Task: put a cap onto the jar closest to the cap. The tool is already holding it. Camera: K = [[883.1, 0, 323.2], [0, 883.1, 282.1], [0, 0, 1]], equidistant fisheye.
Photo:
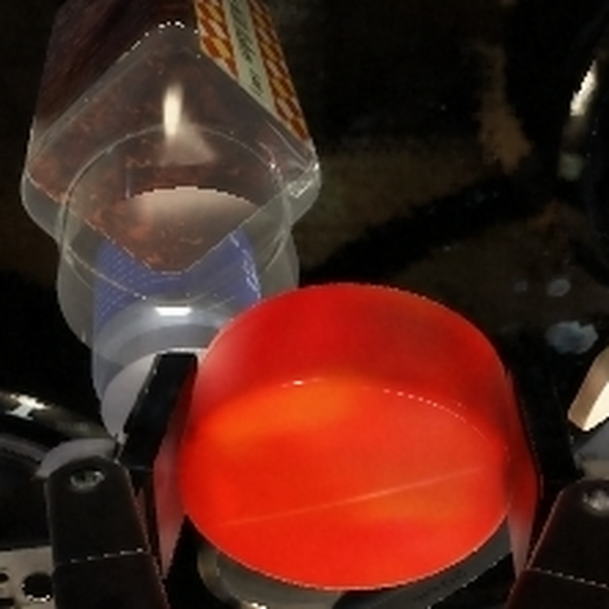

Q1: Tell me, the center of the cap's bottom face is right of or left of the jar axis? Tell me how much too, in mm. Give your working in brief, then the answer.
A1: Leading end at (351, 404), jar at (179, 289)
Gap along the axis ≈ 36.6 mm
Pushed straight on, it lands at (315, 274)
Its miss has a component of 136.8 px right
Scale that way ≈ 4.82 px/mm
Offset = 136.8 / 4.82 = 28.4 mm
=> right, 28.4 mm

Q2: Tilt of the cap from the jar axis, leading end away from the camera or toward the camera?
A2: away

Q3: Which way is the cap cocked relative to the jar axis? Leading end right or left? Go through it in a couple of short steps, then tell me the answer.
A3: Leading end at (351, 404)
20 mm back along its center line: (346, 489)
If it were straight, that would be at (375, 493)
The difference has a component of 28.7 px left
At about 6.08 px/mm, that's 28.7 / 6.08 = 4.7 mm
Its back end leans asin(4.7 / 20) = 14° that way, so its leading end points right
=> right

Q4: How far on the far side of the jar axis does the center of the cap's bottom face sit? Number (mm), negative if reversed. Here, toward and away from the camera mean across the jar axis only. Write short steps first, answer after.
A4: Leading end at (351, 404), jar at (179, 289)
Gap along the axis ≈ 36.6 mm
Pushed straight on, it lands at (315, 274)
Its miss has a component of 10.1 px away from the camera
Scale that way ≈ 3.65 px/mm
Offset = 10.1 / 3.65 = 2.8 mm
=> 2.8
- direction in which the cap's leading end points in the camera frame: [0.06, -0.60, 0.80]
